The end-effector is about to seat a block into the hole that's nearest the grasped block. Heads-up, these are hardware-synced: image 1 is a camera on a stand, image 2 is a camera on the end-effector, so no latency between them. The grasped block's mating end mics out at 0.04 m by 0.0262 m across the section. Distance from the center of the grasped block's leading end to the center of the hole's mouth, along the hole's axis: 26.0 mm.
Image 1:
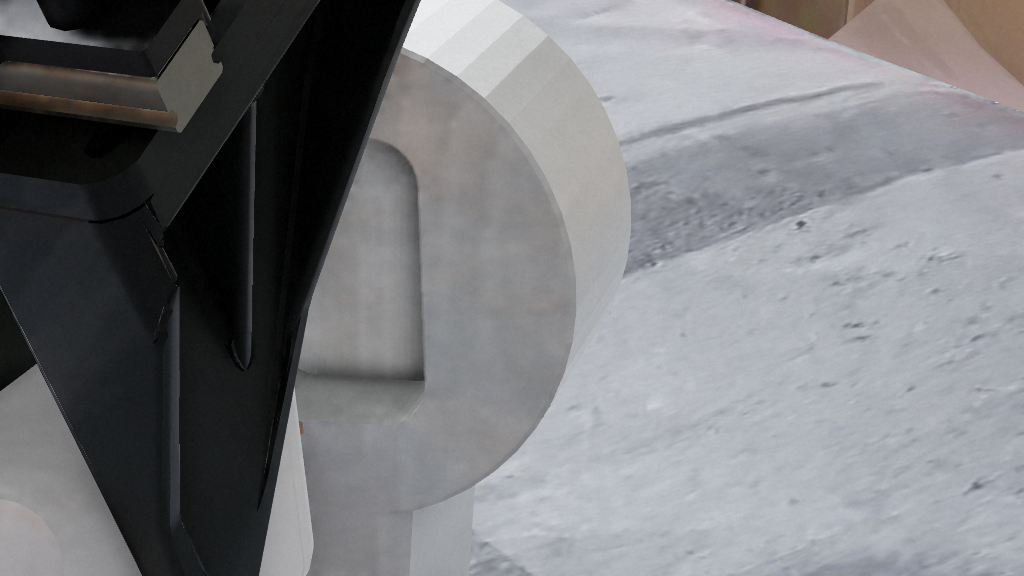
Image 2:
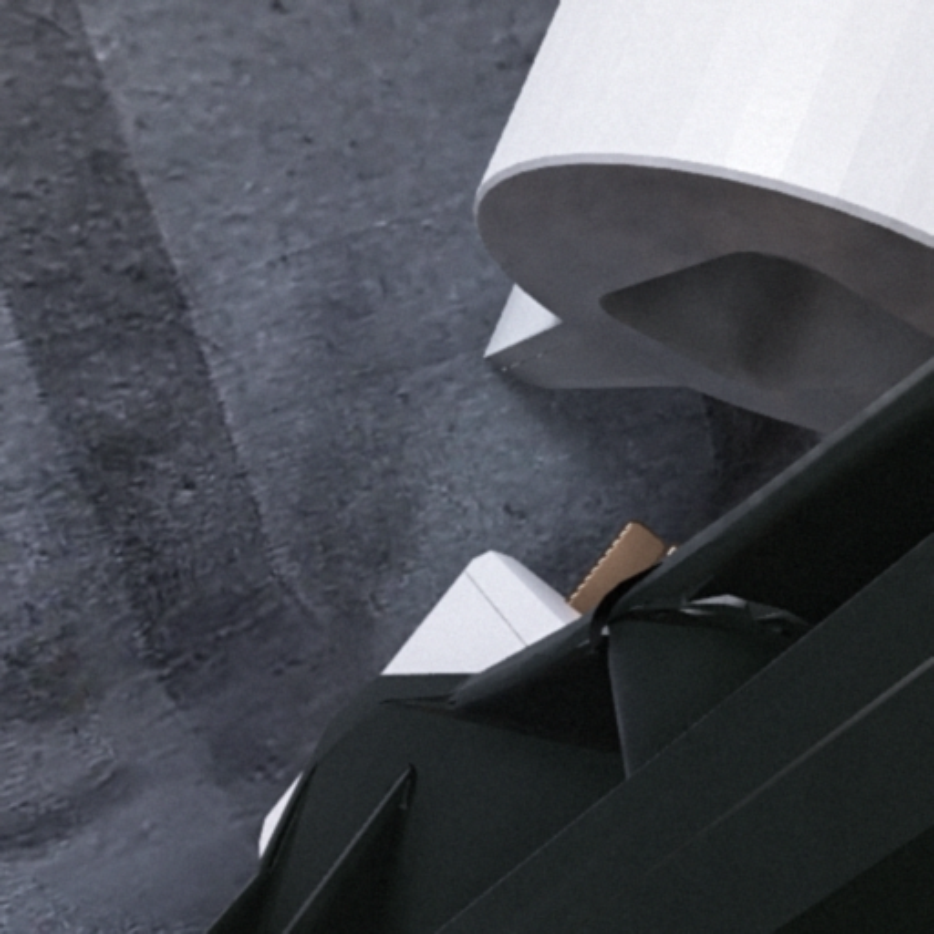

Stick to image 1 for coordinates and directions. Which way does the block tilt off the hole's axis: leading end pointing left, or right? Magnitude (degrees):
right, 14 deg
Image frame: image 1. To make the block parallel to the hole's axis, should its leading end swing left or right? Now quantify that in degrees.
left, 14 deg
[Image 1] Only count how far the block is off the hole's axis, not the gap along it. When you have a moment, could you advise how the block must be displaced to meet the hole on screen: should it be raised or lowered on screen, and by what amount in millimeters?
Raised, 5.1 mm
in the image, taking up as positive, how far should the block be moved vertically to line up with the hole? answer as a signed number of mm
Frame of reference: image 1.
+5.1 mm
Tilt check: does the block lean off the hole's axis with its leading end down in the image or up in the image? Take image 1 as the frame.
up
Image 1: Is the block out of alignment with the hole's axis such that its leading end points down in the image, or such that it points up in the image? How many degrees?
up, 9 deg
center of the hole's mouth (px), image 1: (323, 281)
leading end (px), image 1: (282, 380)
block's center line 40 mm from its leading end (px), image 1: (108, 532)
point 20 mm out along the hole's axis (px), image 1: (277, 327)
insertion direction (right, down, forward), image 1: [0.24, -0.31, 0.92]
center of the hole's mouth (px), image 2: (759, 332)
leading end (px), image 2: (672, 541)
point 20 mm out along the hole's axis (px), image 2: (696, 490)
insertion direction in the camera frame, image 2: [0.39, -0.92, 0.09]
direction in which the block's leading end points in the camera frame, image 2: [0.63, -0.78, 0.01]
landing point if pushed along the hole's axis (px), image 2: (751, 345)
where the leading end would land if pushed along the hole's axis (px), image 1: (341, 316)
